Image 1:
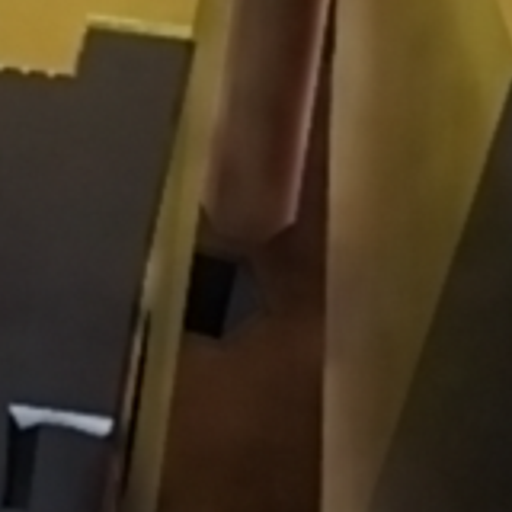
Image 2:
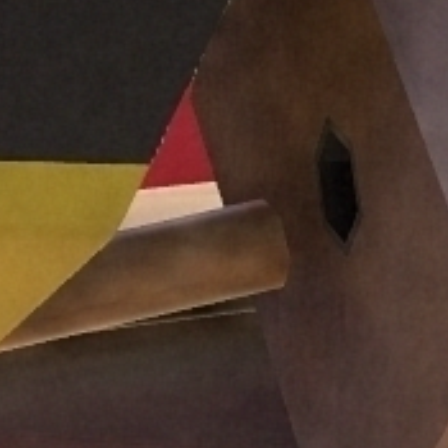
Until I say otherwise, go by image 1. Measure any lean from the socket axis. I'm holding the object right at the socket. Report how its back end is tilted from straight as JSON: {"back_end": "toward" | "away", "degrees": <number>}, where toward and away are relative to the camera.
{"back_end": "away", "degrees": 4.4}
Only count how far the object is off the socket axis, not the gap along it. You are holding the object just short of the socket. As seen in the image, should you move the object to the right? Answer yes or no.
No
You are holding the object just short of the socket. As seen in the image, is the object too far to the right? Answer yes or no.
Yes
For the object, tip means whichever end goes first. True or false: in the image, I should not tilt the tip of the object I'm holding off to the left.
False
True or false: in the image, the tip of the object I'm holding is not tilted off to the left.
True
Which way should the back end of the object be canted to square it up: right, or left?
It should be canted right.
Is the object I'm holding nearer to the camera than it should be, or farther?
It's farther than it should be.
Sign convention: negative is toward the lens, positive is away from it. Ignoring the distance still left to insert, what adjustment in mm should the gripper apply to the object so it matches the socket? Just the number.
-5.6
